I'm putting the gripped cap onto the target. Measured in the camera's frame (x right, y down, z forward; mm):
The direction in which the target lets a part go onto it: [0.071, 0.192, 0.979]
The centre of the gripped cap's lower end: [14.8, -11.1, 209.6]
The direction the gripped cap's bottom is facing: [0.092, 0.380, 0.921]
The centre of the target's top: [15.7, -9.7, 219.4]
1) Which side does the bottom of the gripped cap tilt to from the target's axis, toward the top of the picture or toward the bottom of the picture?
down
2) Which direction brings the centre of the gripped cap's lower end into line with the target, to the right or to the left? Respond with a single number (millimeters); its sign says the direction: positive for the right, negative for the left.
+0.2
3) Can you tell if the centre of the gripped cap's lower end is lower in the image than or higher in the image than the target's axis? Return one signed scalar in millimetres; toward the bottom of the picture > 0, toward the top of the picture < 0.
+0.5
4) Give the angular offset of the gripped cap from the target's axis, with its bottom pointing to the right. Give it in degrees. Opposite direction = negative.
+1.3
